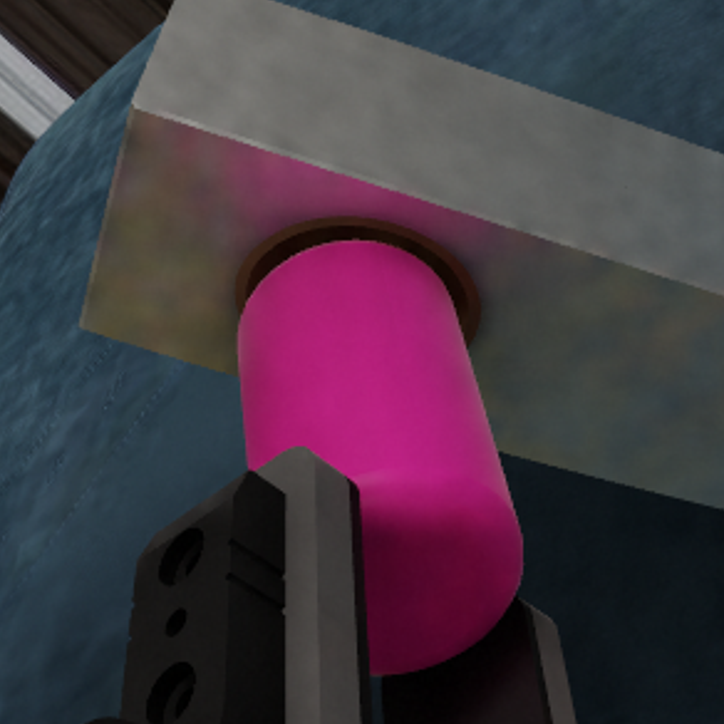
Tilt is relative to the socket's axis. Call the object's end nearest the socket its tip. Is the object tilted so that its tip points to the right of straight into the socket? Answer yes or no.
no
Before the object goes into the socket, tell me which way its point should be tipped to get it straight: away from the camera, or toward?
Toward
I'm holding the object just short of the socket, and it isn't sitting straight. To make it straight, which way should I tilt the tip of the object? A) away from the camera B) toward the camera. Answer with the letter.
B
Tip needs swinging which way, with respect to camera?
Toward the camera.
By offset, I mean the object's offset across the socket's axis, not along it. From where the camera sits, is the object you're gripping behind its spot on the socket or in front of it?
In front
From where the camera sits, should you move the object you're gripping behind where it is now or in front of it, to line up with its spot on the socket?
Behind
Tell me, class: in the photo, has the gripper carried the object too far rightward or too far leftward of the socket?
It has carried it too far leftward.
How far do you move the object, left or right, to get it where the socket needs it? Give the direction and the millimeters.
1 mm right
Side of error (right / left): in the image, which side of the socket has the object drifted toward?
Left
